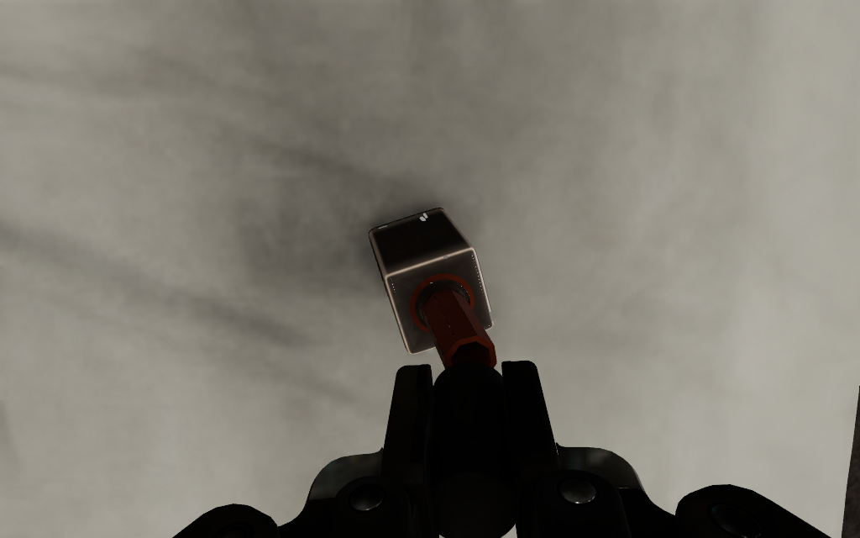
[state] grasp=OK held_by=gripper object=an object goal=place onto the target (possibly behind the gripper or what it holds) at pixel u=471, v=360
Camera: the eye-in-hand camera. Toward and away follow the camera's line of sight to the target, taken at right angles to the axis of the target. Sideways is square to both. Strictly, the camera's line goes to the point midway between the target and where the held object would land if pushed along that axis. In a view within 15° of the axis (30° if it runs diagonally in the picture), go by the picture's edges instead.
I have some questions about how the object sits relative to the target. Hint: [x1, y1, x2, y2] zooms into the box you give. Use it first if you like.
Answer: [330, 218, 650, 538]
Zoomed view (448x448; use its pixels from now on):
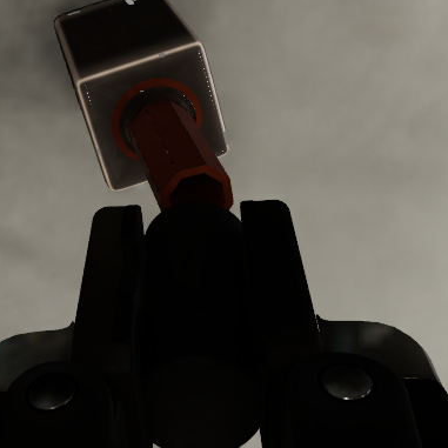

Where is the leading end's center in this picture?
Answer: (196, 245)

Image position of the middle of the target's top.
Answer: (197, 199)

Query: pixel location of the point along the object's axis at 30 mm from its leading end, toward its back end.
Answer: (197, 381)

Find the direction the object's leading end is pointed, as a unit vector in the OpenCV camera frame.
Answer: [0.05, -0.41, 0.91]

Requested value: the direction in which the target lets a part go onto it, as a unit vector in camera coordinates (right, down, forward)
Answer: [-0.19, -0.34, 0.92]

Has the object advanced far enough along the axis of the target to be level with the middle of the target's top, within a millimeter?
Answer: No

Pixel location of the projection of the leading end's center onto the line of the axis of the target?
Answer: (208, 219)

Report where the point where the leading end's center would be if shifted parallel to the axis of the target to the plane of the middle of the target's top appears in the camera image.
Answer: (186, 224)

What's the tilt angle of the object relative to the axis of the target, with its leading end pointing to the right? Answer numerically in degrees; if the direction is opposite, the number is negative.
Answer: 14

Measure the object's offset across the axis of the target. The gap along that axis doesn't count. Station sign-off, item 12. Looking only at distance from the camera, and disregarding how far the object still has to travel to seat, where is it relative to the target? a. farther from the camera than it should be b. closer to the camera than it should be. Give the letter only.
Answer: a

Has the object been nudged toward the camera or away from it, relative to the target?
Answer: Away from it
